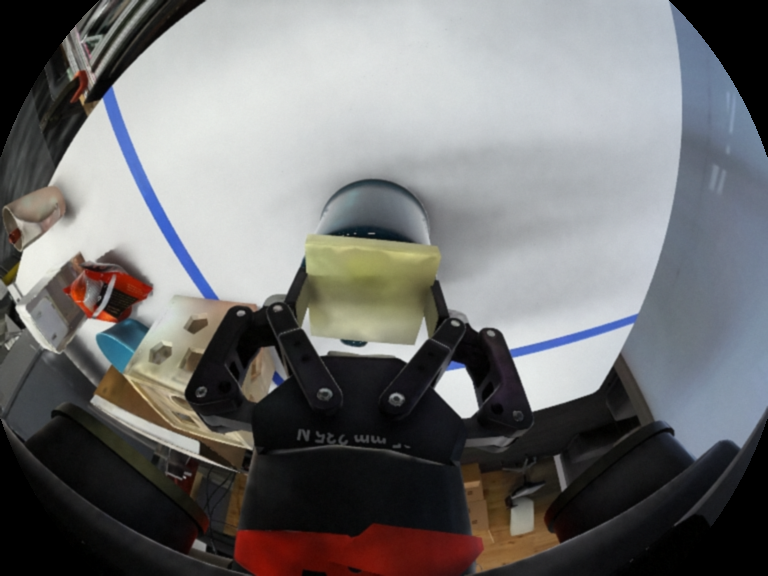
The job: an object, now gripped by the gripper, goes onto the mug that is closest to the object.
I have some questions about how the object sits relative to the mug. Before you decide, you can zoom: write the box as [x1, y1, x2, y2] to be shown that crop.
[240, 180, 510, 450]
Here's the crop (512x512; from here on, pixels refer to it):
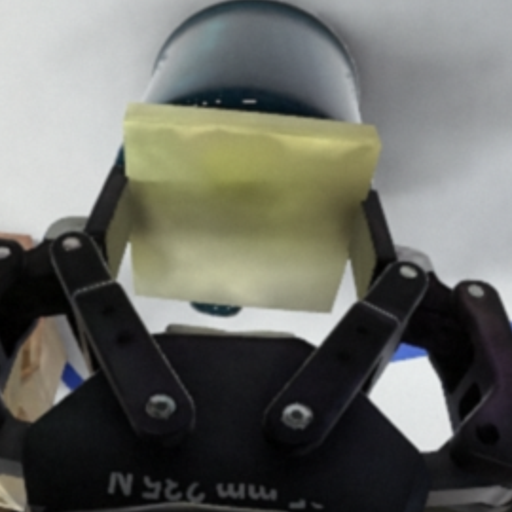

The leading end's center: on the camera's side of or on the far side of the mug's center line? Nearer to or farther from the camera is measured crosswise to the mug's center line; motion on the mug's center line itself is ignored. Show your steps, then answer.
Leading end at [240, 209], mug at [239, 214]
Gap along the axis ≈ 2.5 mm
Pushed straight on, it lands at [240, 205]
Its miss has a component of 9.6 px towards the camera
Scale that way ≈ 2.18 px/mm
Offset = 9.6 / 2.18 = 4.4 mm
So: camera's side

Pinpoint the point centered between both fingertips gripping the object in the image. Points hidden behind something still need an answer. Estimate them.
[244, 184]

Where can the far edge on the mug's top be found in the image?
[229, 300]

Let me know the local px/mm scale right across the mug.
2.8

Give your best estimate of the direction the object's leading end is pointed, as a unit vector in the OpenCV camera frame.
[0.02, -0.62, 0.78]

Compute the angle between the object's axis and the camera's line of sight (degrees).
39°

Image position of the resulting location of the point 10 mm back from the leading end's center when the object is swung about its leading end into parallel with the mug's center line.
[238, 229]
